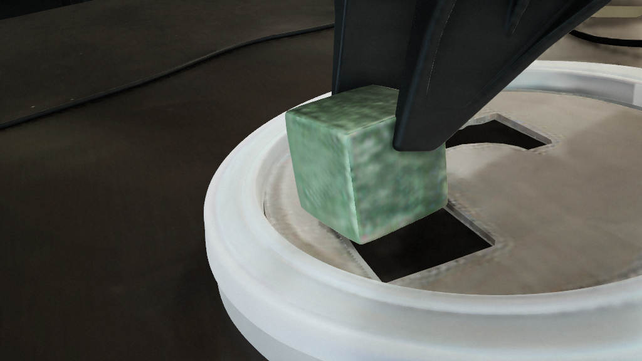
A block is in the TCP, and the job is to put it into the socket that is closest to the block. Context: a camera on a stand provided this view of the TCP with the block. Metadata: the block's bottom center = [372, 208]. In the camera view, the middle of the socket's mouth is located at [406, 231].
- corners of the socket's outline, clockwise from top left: [325, 220], [428, 186], [500, 243], [378, 287]
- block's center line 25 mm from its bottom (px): [361, 121]
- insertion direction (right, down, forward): [0.15, 0.88, 0.46]
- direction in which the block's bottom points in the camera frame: [0.14, 0.90, 0.40]
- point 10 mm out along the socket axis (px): [403, 200]
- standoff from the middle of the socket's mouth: 8.5 mm
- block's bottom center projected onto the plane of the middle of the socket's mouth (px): [375, 234]
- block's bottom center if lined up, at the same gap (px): [404, 204]
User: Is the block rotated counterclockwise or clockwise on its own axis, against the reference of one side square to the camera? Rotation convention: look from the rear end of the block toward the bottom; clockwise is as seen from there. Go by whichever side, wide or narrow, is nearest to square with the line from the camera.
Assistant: counterclockwise
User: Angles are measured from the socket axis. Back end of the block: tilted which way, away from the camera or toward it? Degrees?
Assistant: Away from the camera, 3.4°
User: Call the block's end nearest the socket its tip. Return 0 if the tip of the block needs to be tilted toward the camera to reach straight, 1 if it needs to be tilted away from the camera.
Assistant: 1
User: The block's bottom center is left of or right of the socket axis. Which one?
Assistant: left
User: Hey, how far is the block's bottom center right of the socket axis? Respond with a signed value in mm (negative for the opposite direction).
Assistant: -8.6
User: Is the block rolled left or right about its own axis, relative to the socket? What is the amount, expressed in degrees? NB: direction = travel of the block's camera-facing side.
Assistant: right, 12.7°
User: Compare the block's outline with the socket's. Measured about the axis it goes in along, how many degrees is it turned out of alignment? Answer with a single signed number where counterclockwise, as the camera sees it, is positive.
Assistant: +12.7 degrees
